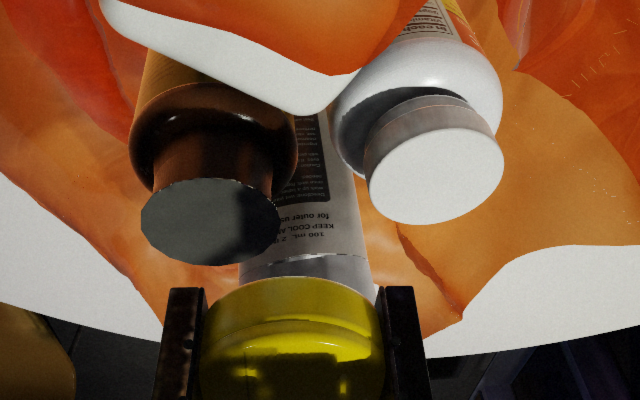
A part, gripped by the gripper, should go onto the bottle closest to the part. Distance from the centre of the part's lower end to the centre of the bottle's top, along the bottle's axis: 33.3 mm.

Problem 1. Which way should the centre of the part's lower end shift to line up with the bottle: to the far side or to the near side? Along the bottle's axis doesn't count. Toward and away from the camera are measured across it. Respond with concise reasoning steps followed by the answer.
Leading end at (292, 330), bottle at (211, 226)
Gap along the axis ≈ 33.3 mm
Pushed straight on, it lands at (284, 218)
Its miss has a component of 6.4 px to the near side
Scale that way ≈ 2.4 px/mm
Offset = 6.4 / 2.4 = 2.7 mm
Final answer: far side

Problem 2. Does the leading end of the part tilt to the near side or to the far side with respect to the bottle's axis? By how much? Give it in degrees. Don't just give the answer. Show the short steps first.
Leading end at (292, 330)
10 mm back along its center line: (292, 371)
If it were straight, that would be at (295, 372)
The difference has a component of 1.4 px to the near side
At about 2.05 px/mm, that's 1.4 / 2.05 = 0.7 mm
Its rear end leans asin(0.7 / 10) = 4° that way, so its leading end points to the far side
Final answer: 4 degrees to the far side

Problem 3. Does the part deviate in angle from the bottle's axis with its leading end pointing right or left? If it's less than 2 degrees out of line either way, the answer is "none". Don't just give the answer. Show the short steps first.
Leading end at (292, 330)
10 mm back along its center line: (292, 371)
If it were straight, that would be at (295, 372)
The difference has a component of 2.7 px left
At about 4.68 px/mm, that's 2.7 / 4.68 = 0.6 mm
Its rear end leans asin(0.6 / 10) = 3° that way, so its leading end points right
Final answer: right
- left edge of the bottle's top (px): (140, 227)
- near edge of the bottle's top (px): (207, 177)
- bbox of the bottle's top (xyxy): [140, 178, 280, 266]
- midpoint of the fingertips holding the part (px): (291, 303)
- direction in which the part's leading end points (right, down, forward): [-0.05, -0.69, 0.72]
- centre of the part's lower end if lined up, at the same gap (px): (206, 340)
